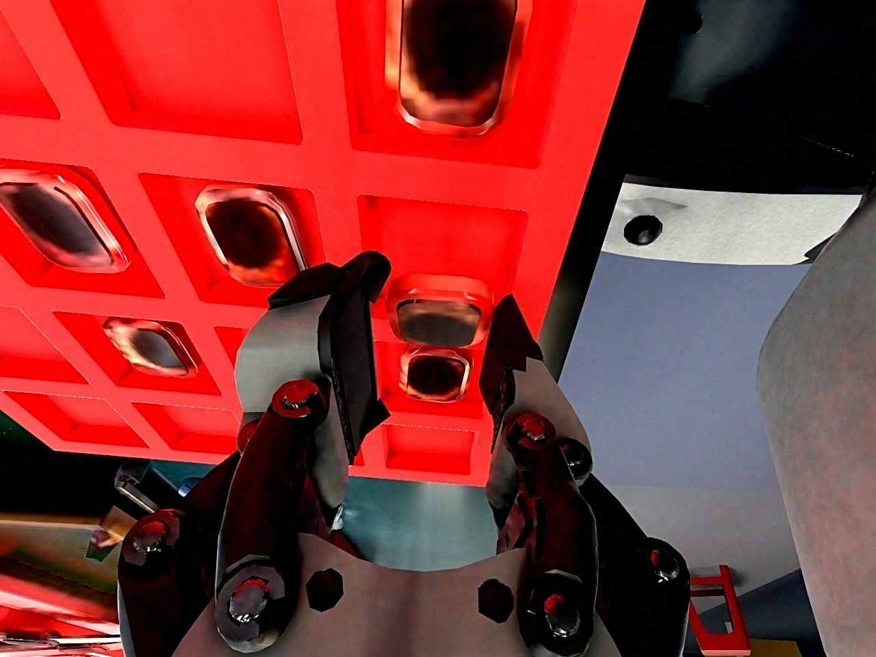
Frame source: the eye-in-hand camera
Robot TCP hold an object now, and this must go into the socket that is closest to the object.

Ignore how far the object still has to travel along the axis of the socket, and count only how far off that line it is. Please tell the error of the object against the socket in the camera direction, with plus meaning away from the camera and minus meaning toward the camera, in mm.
+3.1 mm
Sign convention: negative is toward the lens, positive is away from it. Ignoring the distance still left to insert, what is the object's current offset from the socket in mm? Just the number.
3.1
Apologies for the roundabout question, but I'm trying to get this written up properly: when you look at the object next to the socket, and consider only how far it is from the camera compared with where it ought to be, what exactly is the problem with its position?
It's too far from the camera
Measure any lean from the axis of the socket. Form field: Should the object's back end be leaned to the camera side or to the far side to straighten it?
The back end should be leaned 19.5° to the camera side.
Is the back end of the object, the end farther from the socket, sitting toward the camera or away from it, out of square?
Away from it
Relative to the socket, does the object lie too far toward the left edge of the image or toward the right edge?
It lies too far toward the right edge.
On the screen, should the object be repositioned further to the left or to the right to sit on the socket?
It should be repositioned further to the left.
